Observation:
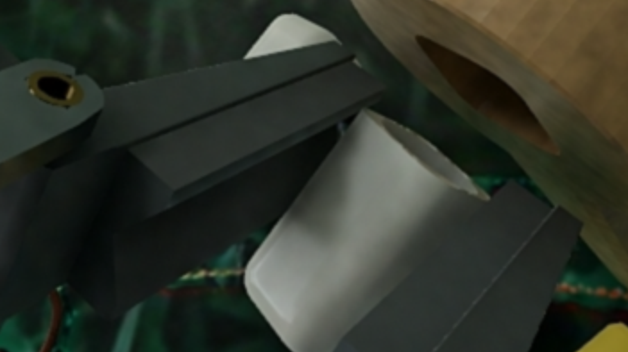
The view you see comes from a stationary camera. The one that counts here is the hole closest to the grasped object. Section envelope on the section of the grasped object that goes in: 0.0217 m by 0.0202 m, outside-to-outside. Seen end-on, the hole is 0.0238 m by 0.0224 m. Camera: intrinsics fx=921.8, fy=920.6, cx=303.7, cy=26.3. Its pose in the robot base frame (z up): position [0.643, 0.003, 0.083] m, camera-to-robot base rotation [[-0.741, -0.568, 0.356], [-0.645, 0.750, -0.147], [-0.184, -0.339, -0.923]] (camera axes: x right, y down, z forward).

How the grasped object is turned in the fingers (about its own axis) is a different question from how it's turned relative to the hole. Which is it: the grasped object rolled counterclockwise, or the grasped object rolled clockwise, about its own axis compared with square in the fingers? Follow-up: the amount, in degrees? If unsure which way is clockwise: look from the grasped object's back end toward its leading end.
counterclockwise, 22°

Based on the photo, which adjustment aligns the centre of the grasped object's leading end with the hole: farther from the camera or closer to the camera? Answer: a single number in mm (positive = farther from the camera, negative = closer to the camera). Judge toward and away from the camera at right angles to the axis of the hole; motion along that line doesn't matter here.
-4.8

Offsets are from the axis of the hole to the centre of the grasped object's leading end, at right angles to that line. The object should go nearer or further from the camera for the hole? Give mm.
Nearer, 4.8 mm.

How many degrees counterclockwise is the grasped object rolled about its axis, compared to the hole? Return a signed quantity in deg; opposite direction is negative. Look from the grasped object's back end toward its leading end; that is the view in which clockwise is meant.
-7

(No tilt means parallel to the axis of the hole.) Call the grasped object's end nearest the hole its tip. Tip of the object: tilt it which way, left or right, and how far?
3° to the right

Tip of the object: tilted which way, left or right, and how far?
3° to the left

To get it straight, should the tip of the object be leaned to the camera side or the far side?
Lean it 15° to the far side.

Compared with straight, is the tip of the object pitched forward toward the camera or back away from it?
The tip is pitched forward toward the camera.

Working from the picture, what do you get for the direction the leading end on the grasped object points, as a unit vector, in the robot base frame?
[0.00, -0.97, 0.26]

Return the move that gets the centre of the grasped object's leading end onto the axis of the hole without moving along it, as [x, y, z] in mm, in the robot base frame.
[-1.9, 0.0, 4.6]

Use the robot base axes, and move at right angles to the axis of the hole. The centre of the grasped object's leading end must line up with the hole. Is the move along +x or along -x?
-x

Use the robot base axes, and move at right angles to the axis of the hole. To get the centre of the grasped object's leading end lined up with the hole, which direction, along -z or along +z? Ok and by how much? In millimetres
+z, 4.6 mm

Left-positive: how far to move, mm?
-1.1 mm

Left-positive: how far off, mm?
1.1 mm

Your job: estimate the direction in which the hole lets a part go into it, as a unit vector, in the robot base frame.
[0.00, -1.00, 0.00]
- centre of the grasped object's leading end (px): [429, 154]
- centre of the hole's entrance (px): [486, 94]
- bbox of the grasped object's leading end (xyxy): [351, 100, 505, 206]
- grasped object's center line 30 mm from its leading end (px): [317, 305]
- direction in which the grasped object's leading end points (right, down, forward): [0.58, -0.81, -0.10]
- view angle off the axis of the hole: 78°

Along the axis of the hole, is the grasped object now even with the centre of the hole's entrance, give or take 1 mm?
no
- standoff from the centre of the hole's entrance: 11.9 mm
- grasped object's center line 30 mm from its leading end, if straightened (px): [304, 307]
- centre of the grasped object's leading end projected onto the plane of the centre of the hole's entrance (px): [476, 95]
